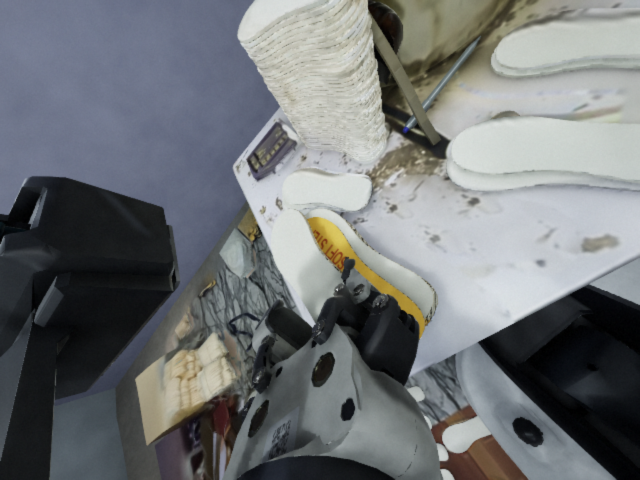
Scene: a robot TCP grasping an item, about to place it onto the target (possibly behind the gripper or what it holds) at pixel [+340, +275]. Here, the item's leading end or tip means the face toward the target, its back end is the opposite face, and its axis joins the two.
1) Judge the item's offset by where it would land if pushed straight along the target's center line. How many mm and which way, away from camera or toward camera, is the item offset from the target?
30.5 mm away from the camera.
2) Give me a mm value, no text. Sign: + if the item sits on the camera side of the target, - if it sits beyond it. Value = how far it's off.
-30.5
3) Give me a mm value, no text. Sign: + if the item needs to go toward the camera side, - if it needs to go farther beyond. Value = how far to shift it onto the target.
30.5
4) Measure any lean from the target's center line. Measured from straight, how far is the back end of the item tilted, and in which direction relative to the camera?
16°, away from the camera
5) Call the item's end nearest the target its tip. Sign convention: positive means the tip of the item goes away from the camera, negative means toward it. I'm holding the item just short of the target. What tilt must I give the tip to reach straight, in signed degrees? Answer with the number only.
16
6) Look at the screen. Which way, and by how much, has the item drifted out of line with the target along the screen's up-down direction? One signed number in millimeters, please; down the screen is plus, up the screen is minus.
-4.0 mm
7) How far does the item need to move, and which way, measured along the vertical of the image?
4.0 mm toward the bottom
